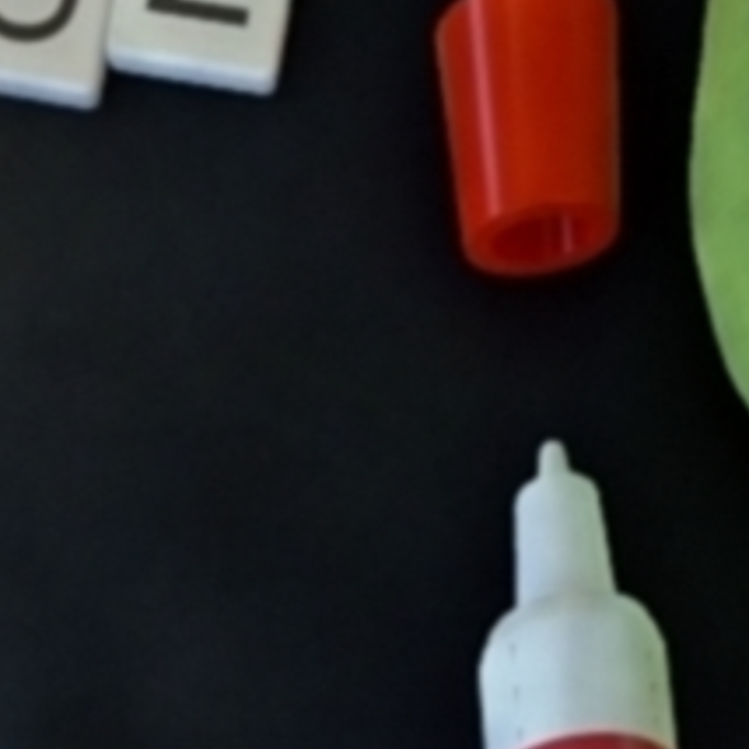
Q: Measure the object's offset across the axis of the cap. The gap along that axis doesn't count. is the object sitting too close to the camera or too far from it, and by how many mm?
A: too close to the camera, 9 mm
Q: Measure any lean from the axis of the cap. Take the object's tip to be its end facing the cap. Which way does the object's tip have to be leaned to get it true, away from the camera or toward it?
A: Toward
